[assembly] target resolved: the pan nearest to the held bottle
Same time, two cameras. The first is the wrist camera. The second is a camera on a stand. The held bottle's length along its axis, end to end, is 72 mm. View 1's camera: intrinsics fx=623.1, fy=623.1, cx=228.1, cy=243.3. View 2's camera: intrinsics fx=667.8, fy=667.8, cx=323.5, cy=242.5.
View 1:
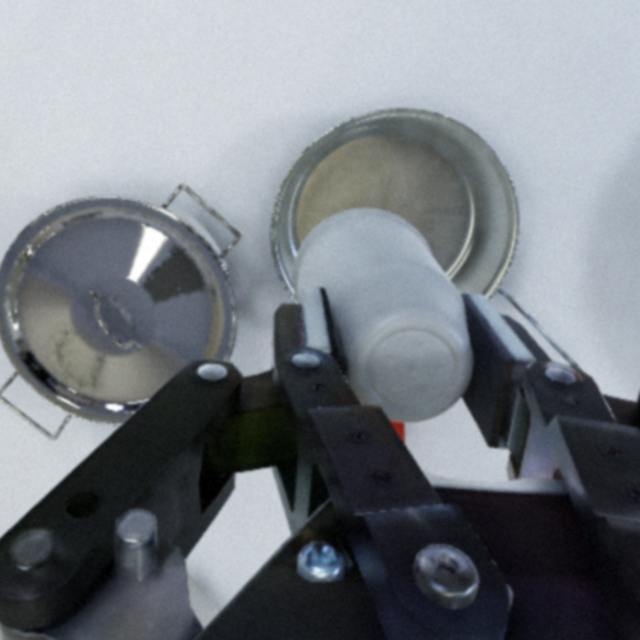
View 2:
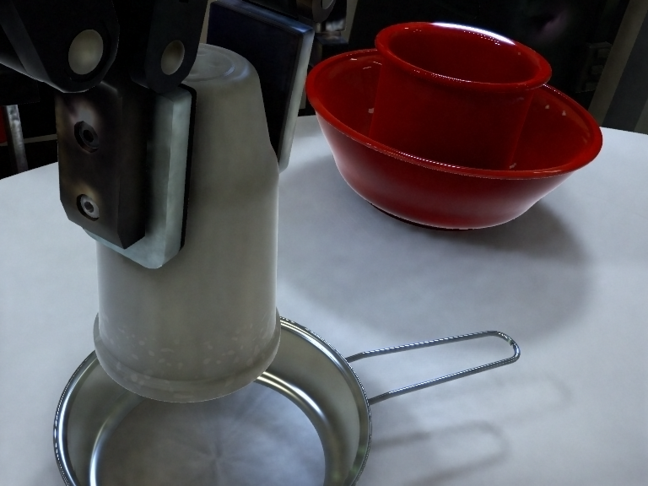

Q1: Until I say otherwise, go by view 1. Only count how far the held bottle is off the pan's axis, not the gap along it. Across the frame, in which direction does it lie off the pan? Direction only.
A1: left
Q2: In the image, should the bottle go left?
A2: No
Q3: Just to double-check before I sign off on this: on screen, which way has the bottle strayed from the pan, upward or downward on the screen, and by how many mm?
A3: Downward, 2.4 mm
